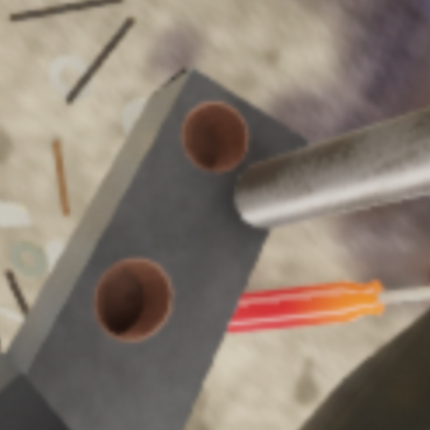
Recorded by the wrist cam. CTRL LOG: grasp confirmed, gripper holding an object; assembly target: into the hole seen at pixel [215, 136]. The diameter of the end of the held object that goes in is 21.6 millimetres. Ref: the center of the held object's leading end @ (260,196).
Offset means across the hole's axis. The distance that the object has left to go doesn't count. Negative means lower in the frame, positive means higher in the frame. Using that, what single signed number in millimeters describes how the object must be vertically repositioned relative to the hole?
+23.8 mm

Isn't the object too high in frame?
No

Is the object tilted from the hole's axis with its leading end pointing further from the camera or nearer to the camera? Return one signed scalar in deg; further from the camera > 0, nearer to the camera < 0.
-8

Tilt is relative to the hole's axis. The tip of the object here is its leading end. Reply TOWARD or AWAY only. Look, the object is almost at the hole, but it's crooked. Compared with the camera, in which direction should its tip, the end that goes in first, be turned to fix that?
AWAY

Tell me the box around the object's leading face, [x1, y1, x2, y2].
[233, 164, 286, 228]

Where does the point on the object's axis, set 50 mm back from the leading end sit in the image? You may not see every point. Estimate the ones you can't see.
(358,169)

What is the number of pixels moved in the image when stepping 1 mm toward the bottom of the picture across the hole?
2.9

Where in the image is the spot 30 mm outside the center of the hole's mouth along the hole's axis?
(253,119)

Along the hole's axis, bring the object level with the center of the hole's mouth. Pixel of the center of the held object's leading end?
(241,201)

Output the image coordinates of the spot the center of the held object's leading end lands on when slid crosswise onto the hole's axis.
(233,128)

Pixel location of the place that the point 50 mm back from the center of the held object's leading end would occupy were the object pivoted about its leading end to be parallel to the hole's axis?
(338,174)
